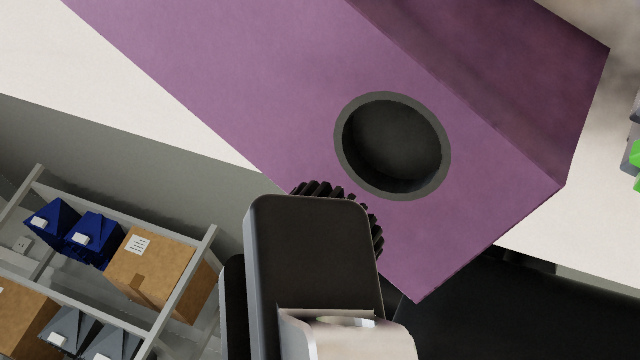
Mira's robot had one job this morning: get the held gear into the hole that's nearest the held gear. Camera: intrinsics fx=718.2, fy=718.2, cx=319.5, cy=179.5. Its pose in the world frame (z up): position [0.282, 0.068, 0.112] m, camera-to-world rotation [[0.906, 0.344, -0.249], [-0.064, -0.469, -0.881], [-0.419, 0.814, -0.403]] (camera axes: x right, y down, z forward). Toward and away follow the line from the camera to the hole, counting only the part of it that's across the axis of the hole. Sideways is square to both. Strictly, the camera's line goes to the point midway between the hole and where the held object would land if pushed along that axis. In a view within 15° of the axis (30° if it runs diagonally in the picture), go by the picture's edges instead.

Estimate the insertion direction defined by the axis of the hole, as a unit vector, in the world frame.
[0.00, -0.48, -0.88]
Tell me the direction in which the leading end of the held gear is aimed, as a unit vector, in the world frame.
[0.09, -0.29, -0.95]
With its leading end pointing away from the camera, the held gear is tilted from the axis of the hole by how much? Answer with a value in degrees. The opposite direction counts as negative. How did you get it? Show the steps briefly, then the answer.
If it were straight, the held gear would be seen about 41° from end-on
It's seen about 54° from end-on
Its back end leans 54 - 41 = 13° away from the camera, so its leading end points toward the camera
=> -13
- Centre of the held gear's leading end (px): (336, 222)
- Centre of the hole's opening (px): (390, 148)
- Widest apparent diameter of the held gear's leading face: 109 px
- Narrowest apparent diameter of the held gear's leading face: 64 px
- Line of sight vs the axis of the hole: 34°
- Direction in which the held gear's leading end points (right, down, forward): [0.50, -0.61, 0.62]
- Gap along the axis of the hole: 32.6 mm
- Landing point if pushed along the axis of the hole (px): (389, 148)
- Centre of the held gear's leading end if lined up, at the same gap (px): (337, 222)
